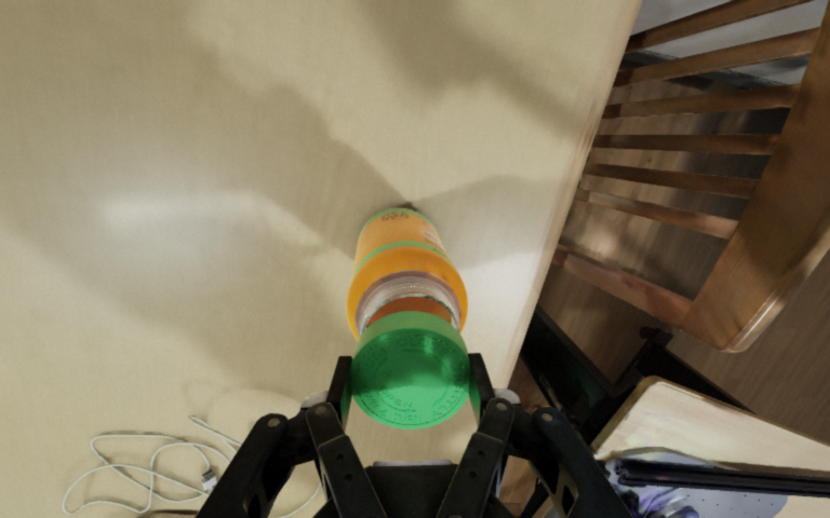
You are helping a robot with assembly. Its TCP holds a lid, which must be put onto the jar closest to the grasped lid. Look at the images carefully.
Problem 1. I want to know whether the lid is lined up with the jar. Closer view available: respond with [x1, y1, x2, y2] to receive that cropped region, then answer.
[290, 250, 520, 480]
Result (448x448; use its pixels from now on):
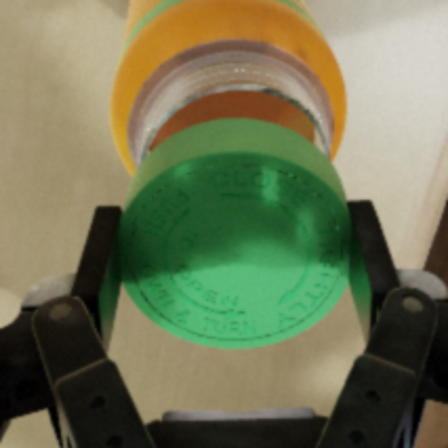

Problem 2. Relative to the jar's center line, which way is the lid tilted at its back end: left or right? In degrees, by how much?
Left, 4 degrees

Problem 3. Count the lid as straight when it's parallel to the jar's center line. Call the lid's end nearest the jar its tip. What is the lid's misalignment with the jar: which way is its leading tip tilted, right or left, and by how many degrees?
Right, 4 degrees

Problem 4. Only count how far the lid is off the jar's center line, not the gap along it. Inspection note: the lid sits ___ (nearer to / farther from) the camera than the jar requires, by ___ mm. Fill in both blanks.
Farther from, 11.7 mm

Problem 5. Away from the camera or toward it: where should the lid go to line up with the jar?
Toward it
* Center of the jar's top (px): (236, 171)
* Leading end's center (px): (236, 216)
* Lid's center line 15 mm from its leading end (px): (236, 249)
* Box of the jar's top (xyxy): [139, 84, 331, 250]
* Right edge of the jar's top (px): (332, 157)
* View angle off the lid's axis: 37 degrees
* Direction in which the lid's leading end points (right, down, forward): [-0.02, -0.34, 0.94]
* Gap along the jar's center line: 0.0072 m
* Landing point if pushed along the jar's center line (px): (234, 202)
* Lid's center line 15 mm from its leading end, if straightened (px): (240, 249)
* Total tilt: 4 degrees
